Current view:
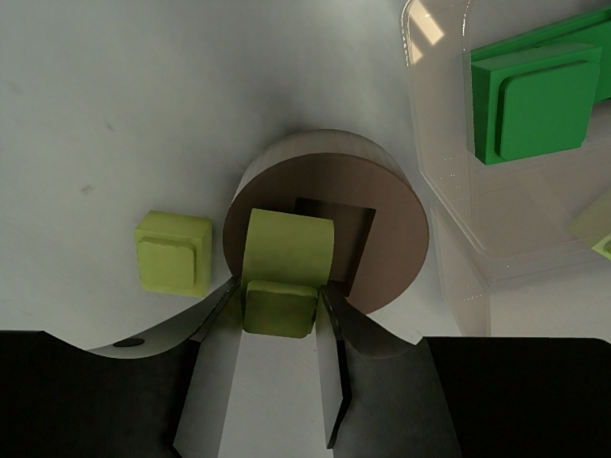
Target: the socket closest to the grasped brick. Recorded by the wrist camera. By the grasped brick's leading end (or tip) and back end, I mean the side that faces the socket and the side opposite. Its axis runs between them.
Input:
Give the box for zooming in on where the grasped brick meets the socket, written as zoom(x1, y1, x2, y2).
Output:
zoom(130, 110, 410, 390)
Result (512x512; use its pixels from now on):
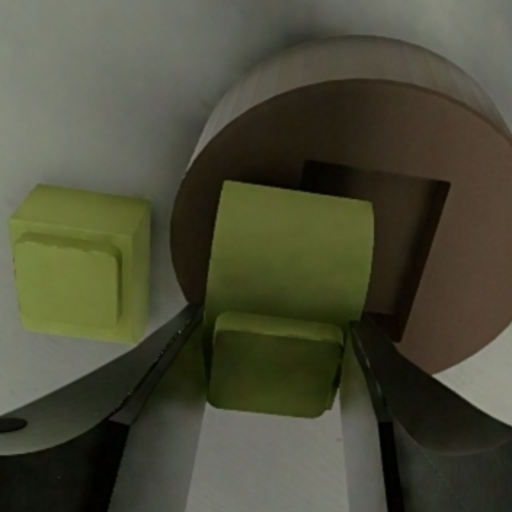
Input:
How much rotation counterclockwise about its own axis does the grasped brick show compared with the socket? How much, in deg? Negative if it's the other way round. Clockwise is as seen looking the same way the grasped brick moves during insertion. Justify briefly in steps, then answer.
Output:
Across its leading end, its midline runs from (214, 264) to (349, 282)
Matched to the socket, that would run from (214, 265) to (349, 281)
So it's rolled about 1° clockwise
Answer: -1
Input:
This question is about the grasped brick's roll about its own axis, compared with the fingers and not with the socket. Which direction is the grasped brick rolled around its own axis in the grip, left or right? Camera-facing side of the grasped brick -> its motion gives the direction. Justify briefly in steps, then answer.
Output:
Across its leading end, its midline runs from (214, 264) to (349, 282)
Square in the fingers, that would run from (214, 272) to (350, 275)
So it's rolled about 9° right
Answer: Right
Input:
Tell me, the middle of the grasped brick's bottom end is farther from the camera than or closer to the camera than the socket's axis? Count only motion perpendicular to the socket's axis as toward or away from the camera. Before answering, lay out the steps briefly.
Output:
Leading end at (283, 273), socket at (357, 259)
Gap along the axis ≈ 3.7 mm
Pushed straight in, it lands at (284, 264)
Its miss has a component of 6.6 px farther from the camera
Scale that way ≈ 3.38 px/mm
Offset = 6.6 / 3.38 = 2.0 mm
Answer: Farther
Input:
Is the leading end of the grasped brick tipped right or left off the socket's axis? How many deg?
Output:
1° left
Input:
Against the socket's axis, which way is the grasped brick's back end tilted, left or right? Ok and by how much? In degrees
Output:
1° right
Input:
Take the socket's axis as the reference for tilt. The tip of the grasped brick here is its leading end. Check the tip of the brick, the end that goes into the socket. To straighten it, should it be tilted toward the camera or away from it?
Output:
Away from it
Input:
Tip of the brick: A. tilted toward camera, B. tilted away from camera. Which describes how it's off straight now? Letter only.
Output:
A
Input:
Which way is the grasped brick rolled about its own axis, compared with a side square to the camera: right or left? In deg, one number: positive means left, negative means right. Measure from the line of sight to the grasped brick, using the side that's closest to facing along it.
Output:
-5
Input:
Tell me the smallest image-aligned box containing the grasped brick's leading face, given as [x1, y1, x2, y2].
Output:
[207, 179, 372, 349]
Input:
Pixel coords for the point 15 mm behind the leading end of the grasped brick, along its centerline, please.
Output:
(279, 320)
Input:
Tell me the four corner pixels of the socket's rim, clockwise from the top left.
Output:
(304, 158), (451, 181), (400, 343), (276, 326)
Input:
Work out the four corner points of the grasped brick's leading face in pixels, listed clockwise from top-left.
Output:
(224, 179), (372, 201), (330, 349), (207, 334)
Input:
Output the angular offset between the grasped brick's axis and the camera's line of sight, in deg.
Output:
42
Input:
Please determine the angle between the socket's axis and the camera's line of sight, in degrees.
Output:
36
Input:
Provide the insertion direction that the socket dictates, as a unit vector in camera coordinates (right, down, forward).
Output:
[0.02, -0.53, 0.85]
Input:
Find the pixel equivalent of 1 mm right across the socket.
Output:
4.2
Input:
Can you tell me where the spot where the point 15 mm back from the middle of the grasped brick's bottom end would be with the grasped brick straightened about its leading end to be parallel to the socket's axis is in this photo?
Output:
(278, 316)
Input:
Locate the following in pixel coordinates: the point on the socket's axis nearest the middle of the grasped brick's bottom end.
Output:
(357, 269)
